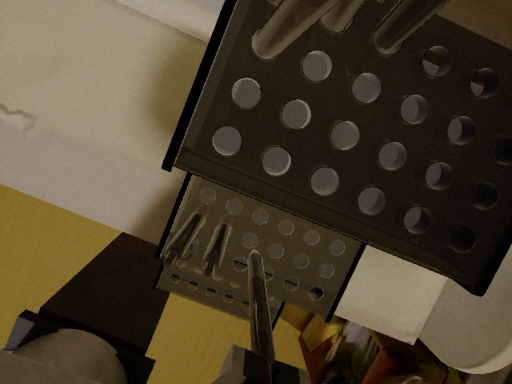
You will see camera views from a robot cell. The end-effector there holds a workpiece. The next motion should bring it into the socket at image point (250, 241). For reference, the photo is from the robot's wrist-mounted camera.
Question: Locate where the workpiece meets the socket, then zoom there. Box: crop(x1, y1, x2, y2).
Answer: crop(200, 210, 300, 310)
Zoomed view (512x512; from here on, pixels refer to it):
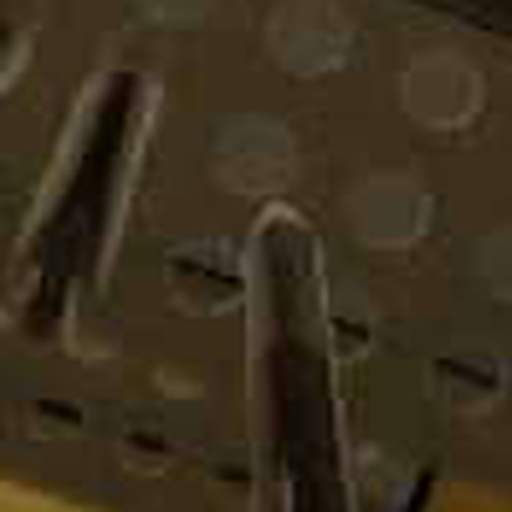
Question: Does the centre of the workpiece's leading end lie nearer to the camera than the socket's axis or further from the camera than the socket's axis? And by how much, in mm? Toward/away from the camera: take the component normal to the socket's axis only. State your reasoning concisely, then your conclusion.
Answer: Leading end at (278, 212), socket at (257, 159)
Gap along the axis ≈ 0.9 mm
Pushed straight in, it lands at (277, 211)
Its miss has a component of 54.0 px further from the camera
Scale that way ≈ 6.79 px/mm
Offset = 54.0 / 6.79 = 8.0 mm
Answer: Further, 8.0 mm
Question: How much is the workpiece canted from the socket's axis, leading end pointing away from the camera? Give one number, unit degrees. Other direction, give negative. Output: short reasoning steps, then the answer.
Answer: Leading end at (278, 212)
50 mm back along its center line: (291, 366)
If it were straight, that would be at (295, 339)
The difference has a component of 26.2 px further from the camera
At about 8.02 px/mm, that's 26.2 / 8.02 = 3.3 mm
Its back end leans asin(3.3 / 50) = 4° that way, so its leading end points nearer to the camera
Answer: -4
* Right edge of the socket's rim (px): (296, 154)
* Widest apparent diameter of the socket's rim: 77 px
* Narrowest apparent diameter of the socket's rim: 74 px
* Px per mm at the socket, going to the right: 7.0
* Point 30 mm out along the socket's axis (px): (265, 224)
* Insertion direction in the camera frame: [-0.05, -0.16, 0.99]
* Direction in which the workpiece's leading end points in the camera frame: [-0.04, -0.22, 0.97]
